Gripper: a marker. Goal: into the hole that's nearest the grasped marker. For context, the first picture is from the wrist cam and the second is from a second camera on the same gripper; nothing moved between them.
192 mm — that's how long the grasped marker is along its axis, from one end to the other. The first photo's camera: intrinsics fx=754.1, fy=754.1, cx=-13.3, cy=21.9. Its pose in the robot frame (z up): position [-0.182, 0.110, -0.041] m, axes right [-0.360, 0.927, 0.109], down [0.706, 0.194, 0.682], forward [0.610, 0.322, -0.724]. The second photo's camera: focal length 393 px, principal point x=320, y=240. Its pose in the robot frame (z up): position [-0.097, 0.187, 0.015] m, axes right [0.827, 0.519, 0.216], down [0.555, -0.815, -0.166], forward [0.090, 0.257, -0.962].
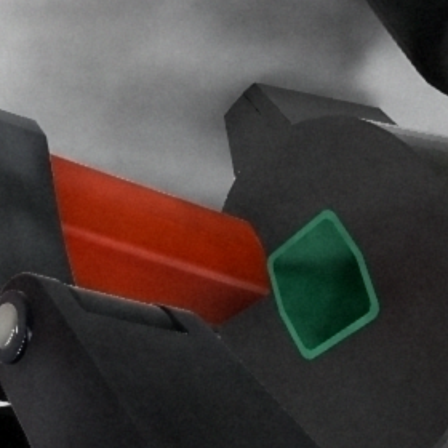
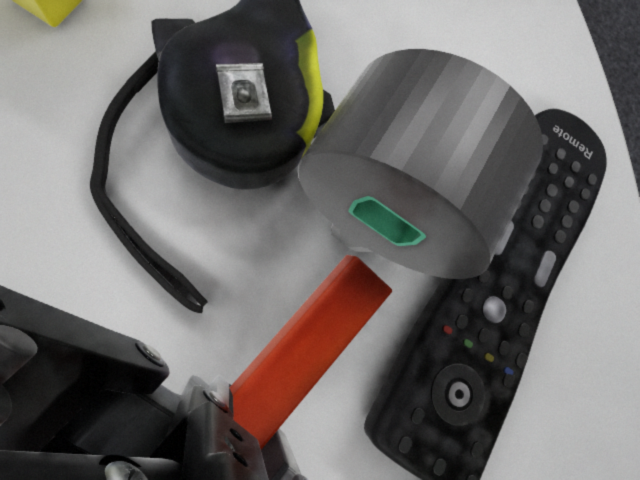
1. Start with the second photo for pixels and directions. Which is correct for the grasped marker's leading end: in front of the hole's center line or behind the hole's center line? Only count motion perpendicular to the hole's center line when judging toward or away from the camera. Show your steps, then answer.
The second photo: leading end at x=367, y=273, hole at x=384, y=223
The first photo: leading end at x=232, y=273, hole at x=317, y=283
Let g be the gap along the axis, d the offset away from the second photo's camera, and s the offset to the right in the second photo
s ≈ 3.7 mm
In the second photo it looks 18.2 mm out along the axis: 0.93 g + 0.37 d - 0.01 s = 18.2
In the first photo it looks -0.3 mm across the axis (down is positive): -0.7 d + 0.71 s = -0.3
Solving: g = 17.9 mm, d = 4.2 mm
Final answer: Behind
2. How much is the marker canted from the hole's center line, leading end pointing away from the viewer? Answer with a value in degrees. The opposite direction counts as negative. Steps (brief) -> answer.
If it were straight, the marker would be seen about 76° from end-on
It's seen about 78° from end-on
Its rear end leans 78 - 76 = 2° away from the viewer, so its leading end points toward the viewer
Final answer: -2
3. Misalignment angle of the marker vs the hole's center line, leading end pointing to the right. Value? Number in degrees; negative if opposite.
+10
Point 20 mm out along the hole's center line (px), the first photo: x=242, y=275
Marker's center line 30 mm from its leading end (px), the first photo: x=121, y=238
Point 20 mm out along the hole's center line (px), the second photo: x=356, y=270
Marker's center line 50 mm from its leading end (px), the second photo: x=270, y=387
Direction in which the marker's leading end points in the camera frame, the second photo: [0.66, -0.73, 0.20]
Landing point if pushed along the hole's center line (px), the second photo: x=391, y=232
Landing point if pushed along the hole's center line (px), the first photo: x=298, y=280
